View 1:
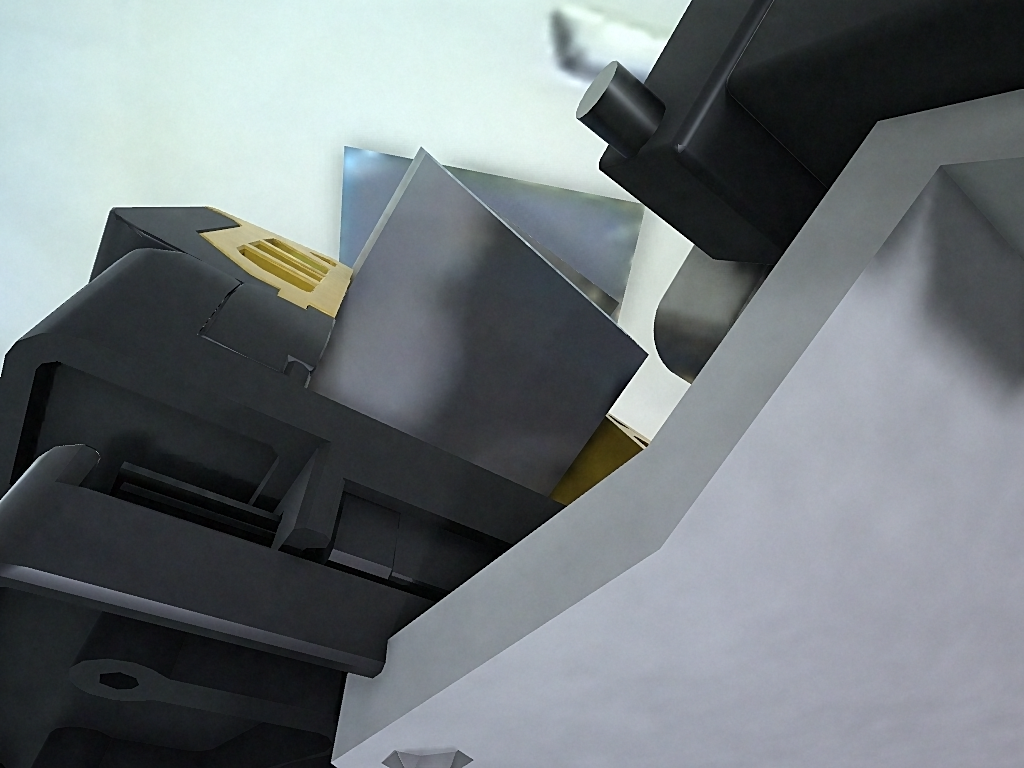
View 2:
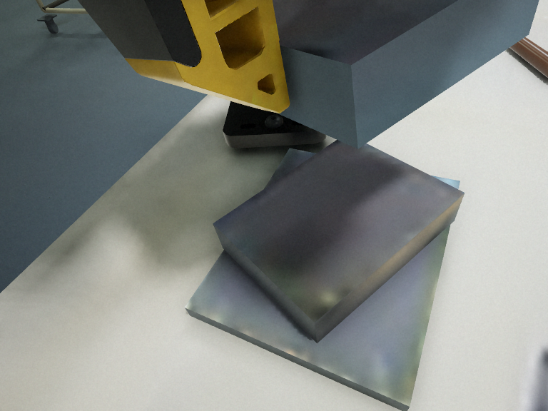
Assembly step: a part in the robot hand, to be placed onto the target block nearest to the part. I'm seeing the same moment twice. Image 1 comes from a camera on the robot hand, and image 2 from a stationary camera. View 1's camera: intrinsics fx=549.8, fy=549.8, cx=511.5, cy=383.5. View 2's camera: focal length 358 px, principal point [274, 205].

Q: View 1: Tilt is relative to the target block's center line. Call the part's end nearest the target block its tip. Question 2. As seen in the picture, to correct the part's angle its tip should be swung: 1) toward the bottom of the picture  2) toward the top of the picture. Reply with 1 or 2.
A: 1
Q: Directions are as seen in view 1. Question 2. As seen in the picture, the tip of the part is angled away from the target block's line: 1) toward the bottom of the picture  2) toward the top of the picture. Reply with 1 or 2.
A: 2
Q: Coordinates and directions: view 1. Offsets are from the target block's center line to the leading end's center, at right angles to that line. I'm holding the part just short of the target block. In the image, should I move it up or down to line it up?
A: down
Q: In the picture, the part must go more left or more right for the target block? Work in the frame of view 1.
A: More right
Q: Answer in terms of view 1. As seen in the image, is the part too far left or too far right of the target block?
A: Too far left
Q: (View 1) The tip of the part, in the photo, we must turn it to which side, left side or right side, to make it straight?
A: right
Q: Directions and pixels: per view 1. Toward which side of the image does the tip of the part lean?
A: Left
